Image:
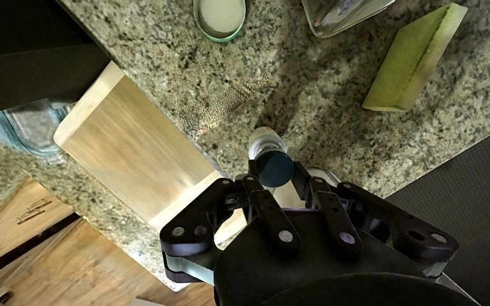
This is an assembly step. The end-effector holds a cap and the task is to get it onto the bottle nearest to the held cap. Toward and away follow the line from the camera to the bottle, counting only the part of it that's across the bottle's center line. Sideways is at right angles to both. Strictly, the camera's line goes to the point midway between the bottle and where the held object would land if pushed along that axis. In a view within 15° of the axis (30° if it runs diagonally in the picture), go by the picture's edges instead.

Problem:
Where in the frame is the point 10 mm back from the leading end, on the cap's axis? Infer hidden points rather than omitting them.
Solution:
(273, 169)

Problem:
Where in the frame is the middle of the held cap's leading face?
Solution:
(271, 165)

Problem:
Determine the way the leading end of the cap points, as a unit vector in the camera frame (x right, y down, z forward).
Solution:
[0.02, -0.34, 0.94]

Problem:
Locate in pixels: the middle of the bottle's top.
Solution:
(269, 158)

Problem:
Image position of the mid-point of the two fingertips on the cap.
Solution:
(272, 168)

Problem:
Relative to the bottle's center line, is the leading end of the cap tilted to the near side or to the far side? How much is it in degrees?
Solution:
4.2° to the near side

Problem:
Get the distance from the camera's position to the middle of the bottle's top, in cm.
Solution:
19.8 cm

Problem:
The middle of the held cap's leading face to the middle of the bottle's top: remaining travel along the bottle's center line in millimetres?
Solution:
Can't tell exactly at this size: about 11 to 31 mm. A closer look would help.

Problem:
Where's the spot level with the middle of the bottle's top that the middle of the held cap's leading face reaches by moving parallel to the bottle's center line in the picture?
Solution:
(269, 158)
